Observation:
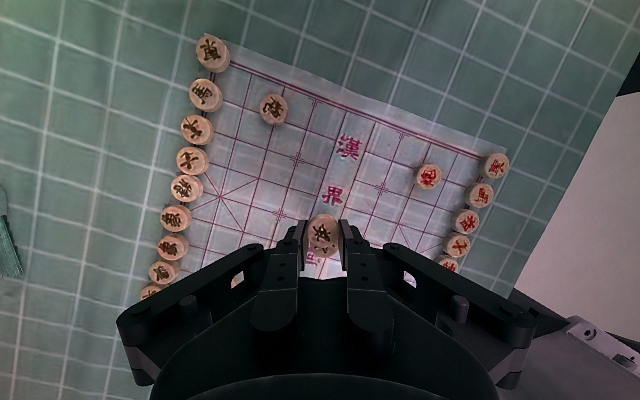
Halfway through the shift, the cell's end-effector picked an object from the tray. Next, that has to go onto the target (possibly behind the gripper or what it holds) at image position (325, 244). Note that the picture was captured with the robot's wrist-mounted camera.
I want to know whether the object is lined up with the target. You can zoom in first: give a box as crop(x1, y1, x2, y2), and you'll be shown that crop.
crop(270, 170, 370, 270)
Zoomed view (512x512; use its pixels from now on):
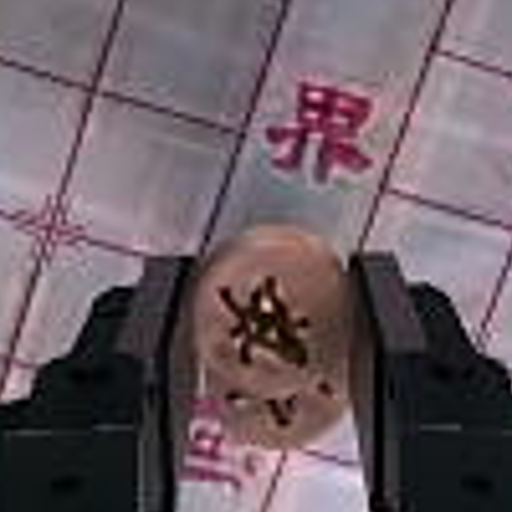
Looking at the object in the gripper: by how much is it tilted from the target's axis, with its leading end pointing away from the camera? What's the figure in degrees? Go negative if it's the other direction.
-3
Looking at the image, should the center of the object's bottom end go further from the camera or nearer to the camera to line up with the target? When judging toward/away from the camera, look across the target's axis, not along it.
further
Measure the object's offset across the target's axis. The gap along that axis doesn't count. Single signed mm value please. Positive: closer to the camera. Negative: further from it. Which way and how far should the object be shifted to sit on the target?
-15.8
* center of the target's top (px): [281, 382]
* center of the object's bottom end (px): [271, 298]
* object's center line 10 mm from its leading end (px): [272, 324]
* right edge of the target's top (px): [356, 366]
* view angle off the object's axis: 22°
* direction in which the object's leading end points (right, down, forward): [0.01, -0.24, 0.97]
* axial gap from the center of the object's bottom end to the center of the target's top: 4.1 mm
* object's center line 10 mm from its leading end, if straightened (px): [276, 319]
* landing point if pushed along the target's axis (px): [270, 290]
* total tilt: 6°
